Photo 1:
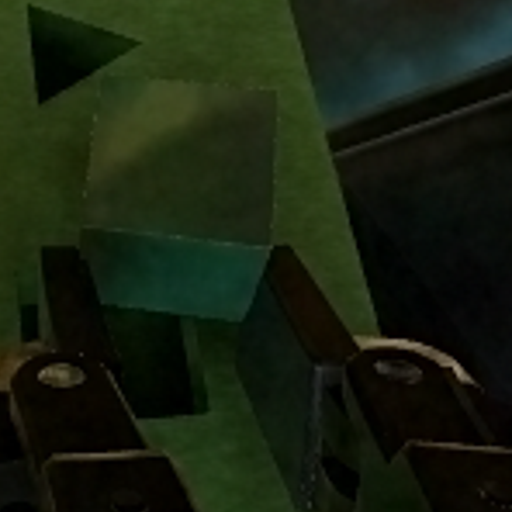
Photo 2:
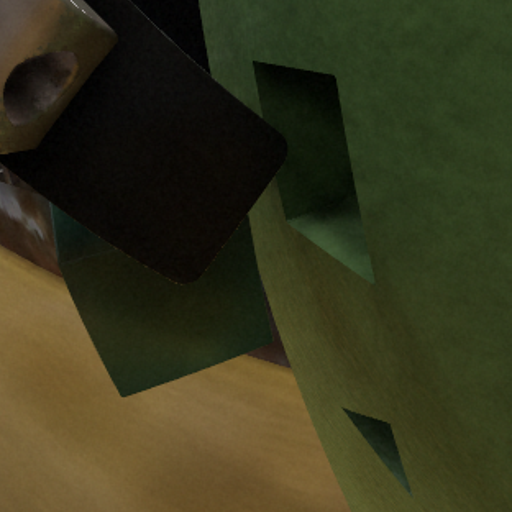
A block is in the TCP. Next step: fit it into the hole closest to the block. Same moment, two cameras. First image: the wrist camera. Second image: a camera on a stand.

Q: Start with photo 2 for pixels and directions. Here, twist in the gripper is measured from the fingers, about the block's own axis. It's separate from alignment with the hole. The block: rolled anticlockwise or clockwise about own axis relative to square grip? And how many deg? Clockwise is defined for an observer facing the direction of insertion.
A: Clockwise, 10°
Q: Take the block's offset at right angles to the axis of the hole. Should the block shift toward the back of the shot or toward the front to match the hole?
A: Toward the front
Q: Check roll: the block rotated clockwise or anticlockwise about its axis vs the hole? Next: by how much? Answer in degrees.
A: Clockwise, 13°
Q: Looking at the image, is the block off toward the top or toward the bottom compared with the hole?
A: It's off toward the bottom of the image.
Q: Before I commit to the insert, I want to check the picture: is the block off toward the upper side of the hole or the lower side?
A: It's off toward the lower side in the picture.
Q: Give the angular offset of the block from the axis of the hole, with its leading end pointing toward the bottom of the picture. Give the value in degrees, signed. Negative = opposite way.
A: 1
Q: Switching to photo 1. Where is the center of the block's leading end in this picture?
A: (167, 238)
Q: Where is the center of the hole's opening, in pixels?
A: (108, 337)
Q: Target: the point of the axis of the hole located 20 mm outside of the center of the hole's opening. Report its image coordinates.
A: (111, 283)
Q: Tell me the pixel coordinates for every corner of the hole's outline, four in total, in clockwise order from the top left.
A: (14, 268), (181, 252), (210, 413), (29, 429)
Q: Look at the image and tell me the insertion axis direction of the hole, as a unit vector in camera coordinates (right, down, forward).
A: [0.06, 0.53, 0.85]
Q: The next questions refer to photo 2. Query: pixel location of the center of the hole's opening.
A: (305, 164)
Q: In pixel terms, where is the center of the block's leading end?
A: (229, 235)
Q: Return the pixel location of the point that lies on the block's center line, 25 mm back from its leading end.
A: (77, 281)
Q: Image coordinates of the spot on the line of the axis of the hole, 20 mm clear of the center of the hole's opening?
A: (169, 207)
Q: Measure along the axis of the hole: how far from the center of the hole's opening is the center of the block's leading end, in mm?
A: 11.0 mm
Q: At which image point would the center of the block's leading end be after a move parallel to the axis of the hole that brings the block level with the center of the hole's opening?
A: (291, 213)
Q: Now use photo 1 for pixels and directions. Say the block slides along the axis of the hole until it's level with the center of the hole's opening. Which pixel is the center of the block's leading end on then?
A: (163, 269)
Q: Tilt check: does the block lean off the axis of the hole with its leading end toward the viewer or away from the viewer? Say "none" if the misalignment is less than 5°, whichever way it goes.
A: none
